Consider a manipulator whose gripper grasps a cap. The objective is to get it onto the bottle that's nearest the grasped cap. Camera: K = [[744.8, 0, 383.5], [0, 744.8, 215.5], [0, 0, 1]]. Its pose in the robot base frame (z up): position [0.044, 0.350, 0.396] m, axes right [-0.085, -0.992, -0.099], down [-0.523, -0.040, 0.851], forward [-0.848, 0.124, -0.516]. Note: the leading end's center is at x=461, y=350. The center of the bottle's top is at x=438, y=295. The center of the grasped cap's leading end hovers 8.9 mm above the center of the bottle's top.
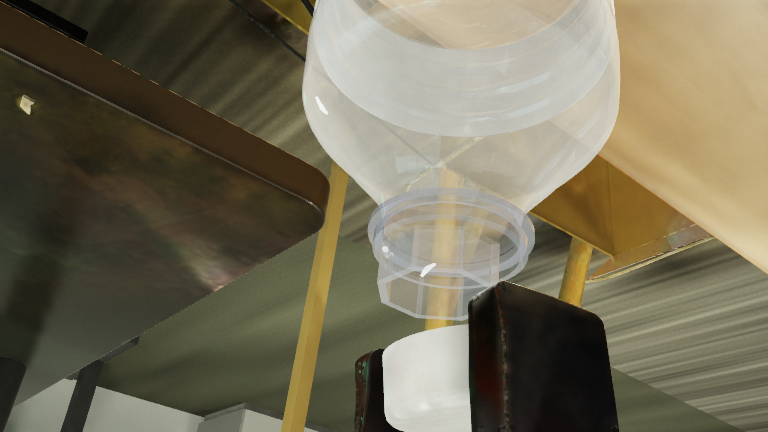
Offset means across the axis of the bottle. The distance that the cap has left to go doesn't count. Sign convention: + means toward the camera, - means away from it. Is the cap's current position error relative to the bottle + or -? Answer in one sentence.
The error is -.
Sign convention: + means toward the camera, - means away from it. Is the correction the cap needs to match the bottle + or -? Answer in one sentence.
The correction is +.
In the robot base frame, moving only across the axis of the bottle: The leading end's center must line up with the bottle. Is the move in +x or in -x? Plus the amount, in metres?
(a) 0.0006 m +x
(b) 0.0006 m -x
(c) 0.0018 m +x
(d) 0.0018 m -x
c
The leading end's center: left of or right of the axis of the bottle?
right
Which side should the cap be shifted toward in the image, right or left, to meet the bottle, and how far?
Left, 4.5 mm
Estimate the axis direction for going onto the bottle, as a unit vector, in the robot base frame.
[0.00, 0.00, -1.00]
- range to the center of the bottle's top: 12.9 cm
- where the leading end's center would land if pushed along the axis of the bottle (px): x=463, y=301
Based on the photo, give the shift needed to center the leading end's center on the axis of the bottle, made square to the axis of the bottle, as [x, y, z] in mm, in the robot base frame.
[1.8, 4.4, 0.0]
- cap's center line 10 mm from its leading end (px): x=469, y=410
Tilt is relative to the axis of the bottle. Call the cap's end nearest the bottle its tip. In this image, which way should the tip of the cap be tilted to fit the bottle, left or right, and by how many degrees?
Right, 10 degrees
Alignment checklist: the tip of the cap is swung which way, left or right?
left
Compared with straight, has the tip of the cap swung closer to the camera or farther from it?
closer
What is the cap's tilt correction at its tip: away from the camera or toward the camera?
The tip needs 4° away from the camera.
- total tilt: 11°
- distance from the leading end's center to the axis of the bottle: 0.0047 m
